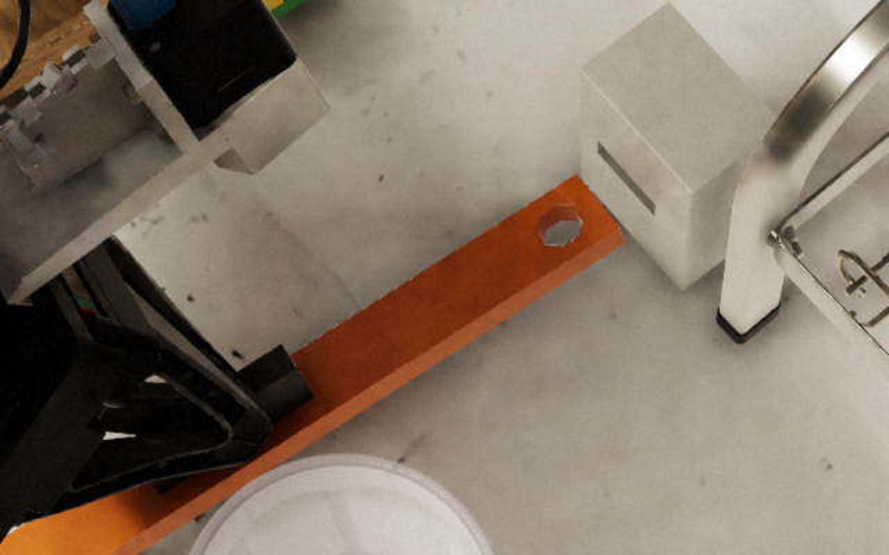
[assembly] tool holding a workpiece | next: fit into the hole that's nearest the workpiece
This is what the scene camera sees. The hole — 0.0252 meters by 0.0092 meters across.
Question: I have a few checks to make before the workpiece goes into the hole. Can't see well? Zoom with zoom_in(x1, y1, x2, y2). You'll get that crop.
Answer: zoom_in(310, 10, 810, 510)
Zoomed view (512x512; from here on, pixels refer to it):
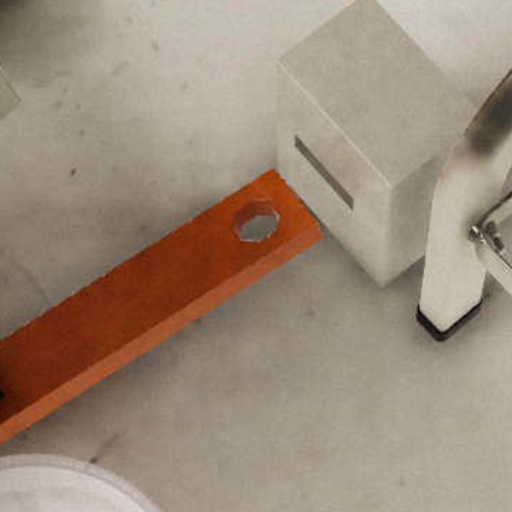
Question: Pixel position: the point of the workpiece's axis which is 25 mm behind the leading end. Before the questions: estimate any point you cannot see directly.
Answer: [221, 251]
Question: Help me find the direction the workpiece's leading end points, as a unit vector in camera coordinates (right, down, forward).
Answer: [0.84, -0.53, 0.08]
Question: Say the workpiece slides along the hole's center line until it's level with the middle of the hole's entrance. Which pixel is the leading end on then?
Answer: [330, 177]
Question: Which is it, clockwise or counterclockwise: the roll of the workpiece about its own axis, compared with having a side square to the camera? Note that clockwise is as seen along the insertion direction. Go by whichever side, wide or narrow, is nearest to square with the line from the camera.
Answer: counterclockwise
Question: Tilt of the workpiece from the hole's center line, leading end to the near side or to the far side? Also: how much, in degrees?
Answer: 5 degrees to the near side
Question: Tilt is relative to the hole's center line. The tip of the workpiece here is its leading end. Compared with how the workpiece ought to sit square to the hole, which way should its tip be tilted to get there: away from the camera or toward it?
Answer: Away from the camera
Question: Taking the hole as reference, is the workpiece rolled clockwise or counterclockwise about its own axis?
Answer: counterclockwise
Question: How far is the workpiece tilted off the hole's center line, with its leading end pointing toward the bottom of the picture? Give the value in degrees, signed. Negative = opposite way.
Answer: 5
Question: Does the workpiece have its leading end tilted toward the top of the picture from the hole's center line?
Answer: no
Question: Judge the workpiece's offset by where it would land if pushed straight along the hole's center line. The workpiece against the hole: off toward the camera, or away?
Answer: toward the camera
